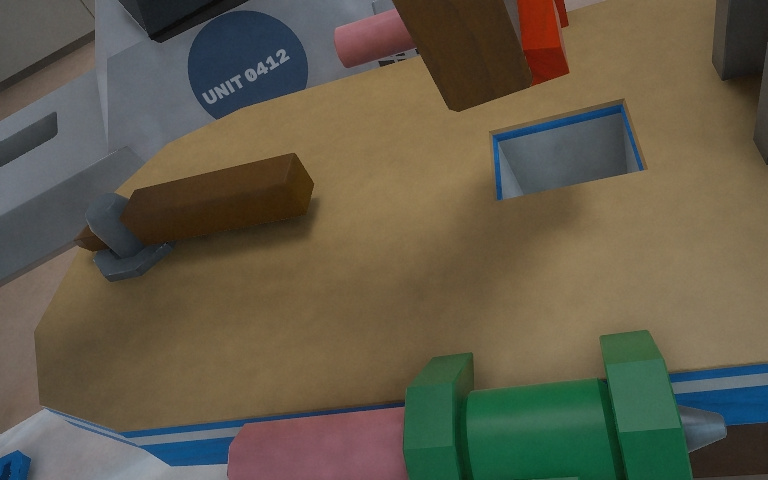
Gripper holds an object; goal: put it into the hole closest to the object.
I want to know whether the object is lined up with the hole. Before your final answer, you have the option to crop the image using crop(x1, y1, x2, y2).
crop(360, 0, 700, 340)
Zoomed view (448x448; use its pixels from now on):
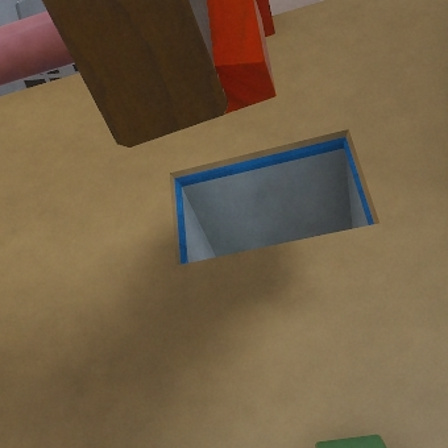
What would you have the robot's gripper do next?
Swing the object's tail end 6.6° right, pivoting on its leading end. Shift the object 7 mm right and 5 mm away from the camera. Then slide it straight in.
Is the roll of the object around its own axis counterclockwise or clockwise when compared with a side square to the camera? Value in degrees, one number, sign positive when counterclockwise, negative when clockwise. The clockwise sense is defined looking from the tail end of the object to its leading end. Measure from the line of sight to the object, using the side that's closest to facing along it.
-9.6
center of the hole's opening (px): [264, 195]
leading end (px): [194, 83]
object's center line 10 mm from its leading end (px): [170, 25]
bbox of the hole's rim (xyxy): [171, 130, 377, 263]
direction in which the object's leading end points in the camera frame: [0.46, 0.60, 0.66]
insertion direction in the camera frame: [0.35, 0.64, 0.68]
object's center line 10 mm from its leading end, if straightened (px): [178, 22]
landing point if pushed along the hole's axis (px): [229, 224]
